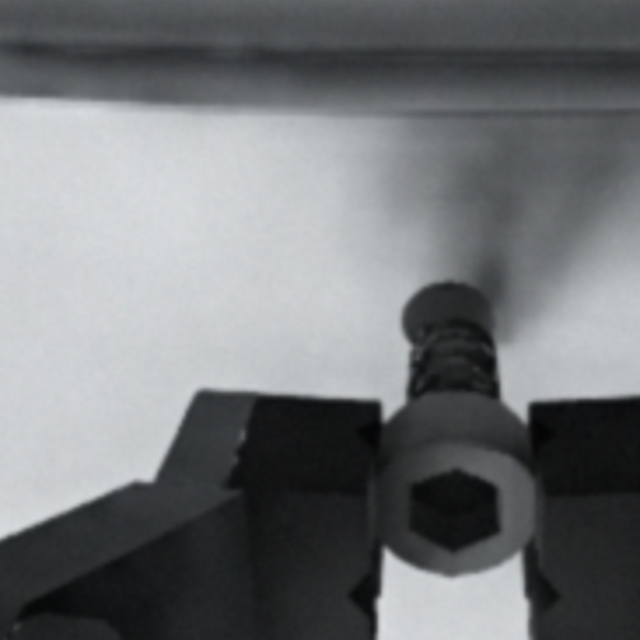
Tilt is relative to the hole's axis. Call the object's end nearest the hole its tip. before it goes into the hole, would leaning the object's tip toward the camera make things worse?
no
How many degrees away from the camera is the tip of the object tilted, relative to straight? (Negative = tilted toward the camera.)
9°
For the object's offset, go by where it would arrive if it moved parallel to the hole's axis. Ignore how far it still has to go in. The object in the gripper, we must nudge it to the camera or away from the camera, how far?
To the camera, 2 mm.
